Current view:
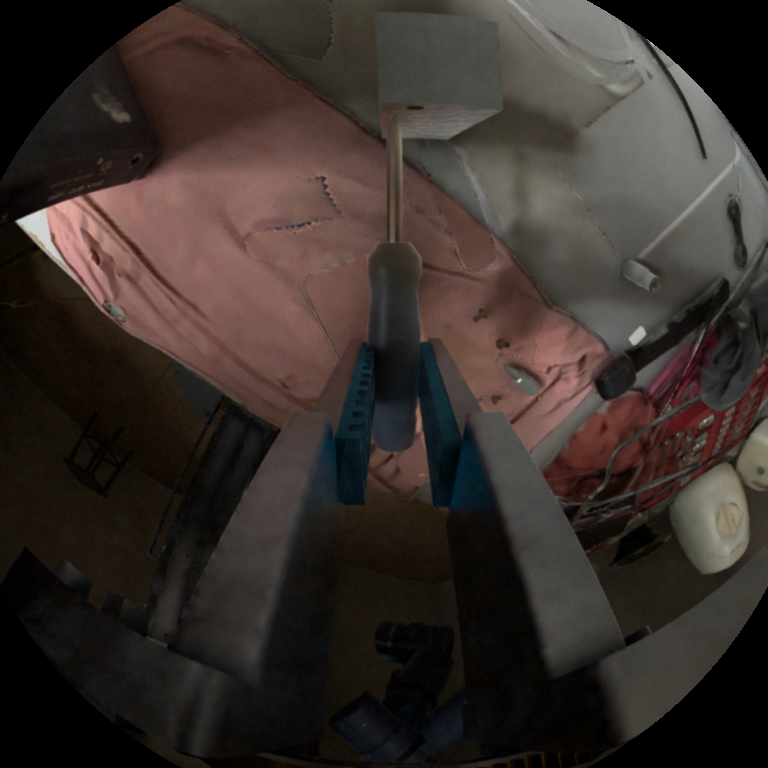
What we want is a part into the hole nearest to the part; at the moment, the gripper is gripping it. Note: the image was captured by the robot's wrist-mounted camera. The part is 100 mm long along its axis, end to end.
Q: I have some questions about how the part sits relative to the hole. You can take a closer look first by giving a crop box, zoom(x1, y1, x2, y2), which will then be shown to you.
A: zoom(330, 60, 470, 200)
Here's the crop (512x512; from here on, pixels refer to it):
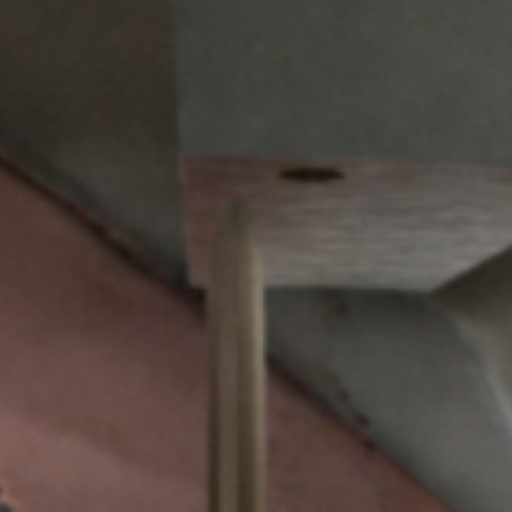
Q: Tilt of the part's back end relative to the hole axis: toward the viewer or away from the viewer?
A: toward
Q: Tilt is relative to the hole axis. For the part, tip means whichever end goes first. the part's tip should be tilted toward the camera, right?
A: yes
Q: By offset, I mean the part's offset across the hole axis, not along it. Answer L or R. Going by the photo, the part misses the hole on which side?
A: L
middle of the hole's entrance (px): (311, 175)
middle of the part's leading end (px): (232, 197)
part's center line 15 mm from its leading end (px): (235, 381)
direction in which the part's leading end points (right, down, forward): [-0.01, -0.88, -0.47]
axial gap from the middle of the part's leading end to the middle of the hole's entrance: 2 mm
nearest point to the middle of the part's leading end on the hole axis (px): (312, 197)
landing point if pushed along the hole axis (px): (231, 175)
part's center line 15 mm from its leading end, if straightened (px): (239, 387)
